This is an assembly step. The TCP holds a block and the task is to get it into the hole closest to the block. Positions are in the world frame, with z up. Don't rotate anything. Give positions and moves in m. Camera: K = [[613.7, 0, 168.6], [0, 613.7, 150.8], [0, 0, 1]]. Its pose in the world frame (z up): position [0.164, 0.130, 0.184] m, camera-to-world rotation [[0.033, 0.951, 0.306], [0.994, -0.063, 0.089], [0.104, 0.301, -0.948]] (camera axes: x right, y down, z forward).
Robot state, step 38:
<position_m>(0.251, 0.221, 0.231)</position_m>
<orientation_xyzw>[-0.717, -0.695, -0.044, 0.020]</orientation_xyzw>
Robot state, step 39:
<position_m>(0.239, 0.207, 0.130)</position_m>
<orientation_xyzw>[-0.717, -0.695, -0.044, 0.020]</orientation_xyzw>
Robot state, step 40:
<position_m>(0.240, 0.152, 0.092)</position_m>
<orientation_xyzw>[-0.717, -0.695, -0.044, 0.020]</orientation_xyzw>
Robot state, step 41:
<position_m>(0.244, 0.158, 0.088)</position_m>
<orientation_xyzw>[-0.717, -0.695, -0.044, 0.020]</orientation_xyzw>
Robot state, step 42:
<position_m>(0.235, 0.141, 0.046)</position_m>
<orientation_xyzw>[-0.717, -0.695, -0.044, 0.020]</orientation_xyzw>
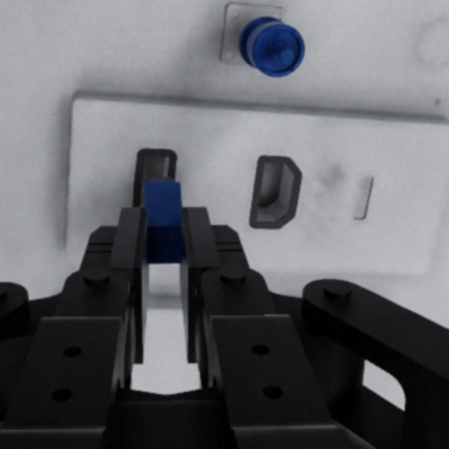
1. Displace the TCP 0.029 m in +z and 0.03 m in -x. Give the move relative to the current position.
(-0.030, 0.000, 0.029)
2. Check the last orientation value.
[-0.717, -0.695, -0.044, 0.020]
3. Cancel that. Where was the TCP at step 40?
(0.240, 0.152, 0.092)
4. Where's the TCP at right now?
(0.235, 0.141, 0.046)
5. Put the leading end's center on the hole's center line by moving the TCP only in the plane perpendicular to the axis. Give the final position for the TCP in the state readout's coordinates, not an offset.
(0.232, 0.140, 0.046)
